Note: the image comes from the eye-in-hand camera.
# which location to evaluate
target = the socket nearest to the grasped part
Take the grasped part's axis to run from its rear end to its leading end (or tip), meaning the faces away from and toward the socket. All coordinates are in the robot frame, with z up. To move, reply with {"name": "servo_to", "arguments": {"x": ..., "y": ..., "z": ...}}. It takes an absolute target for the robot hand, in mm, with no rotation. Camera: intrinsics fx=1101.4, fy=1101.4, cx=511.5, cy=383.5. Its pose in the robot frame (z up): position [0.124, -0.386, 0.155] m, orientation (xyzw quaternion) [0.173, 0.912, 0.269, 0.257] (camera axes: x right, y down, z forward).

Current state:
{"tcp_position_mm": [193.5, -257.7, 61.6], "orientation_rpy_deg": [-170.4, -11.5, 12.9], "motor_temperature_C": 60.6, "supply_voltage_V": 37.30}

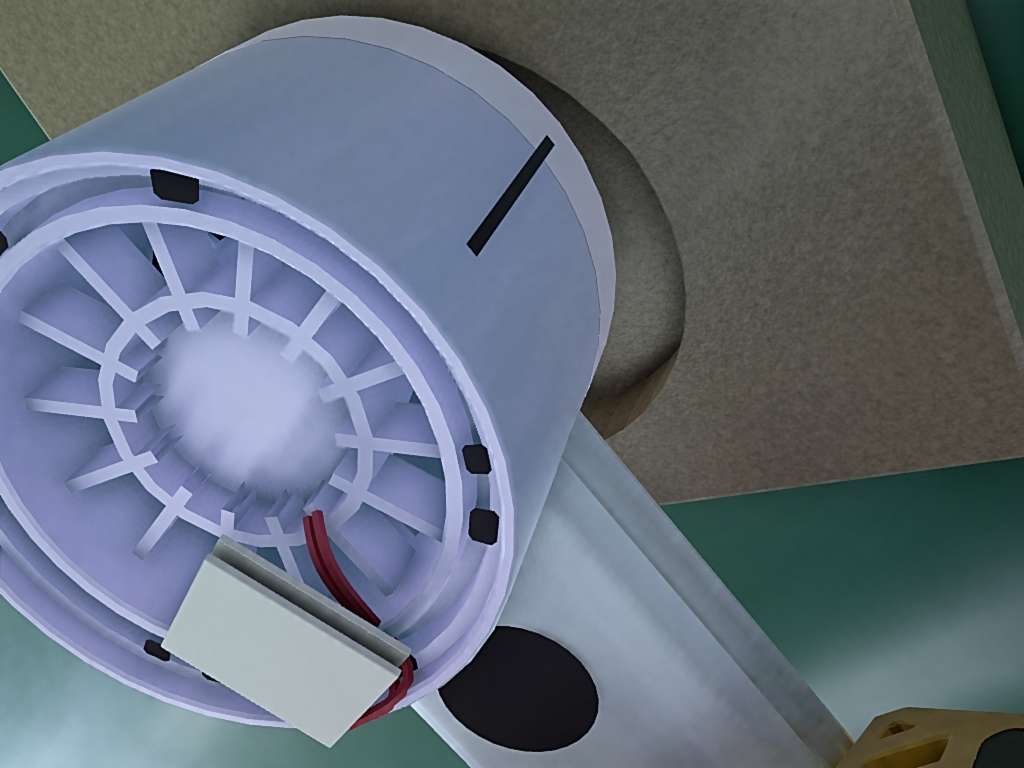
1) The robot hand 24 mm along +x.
{"name": "servo_to", "arguments": {"x": 217.5, "y": -257.7, "z": 61.6}}

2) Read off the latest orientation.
[-170.4, -11.5, 12.9]
